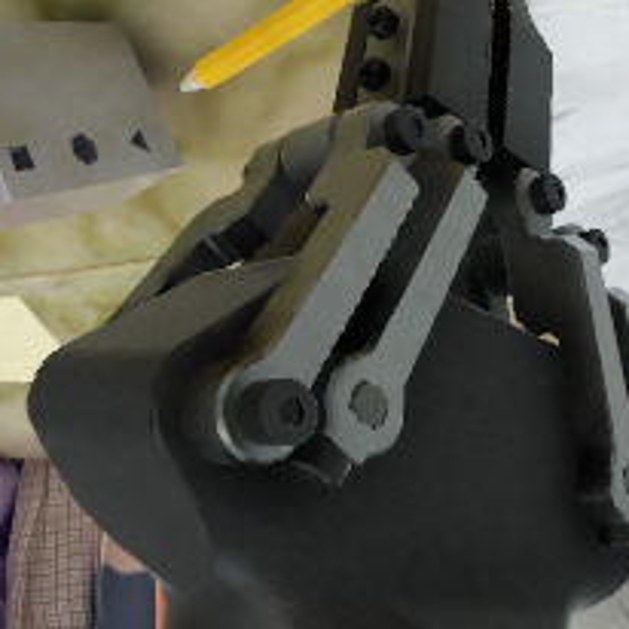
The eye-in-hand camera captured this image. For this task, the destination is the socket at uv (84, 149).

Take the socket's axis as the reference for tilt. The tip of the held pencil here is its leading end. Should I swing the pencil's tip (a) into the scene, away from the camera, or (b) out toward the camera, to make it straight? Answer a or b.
b
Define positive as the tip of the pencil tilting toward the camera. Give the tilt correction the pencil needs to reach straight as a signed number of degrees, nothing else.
8
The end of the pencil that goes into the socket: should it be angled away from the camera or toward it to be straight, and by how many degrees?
Toward the camera, 8°
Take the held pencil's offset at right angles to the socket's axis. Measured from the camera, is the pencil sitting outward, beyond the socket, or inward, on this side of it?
Outward
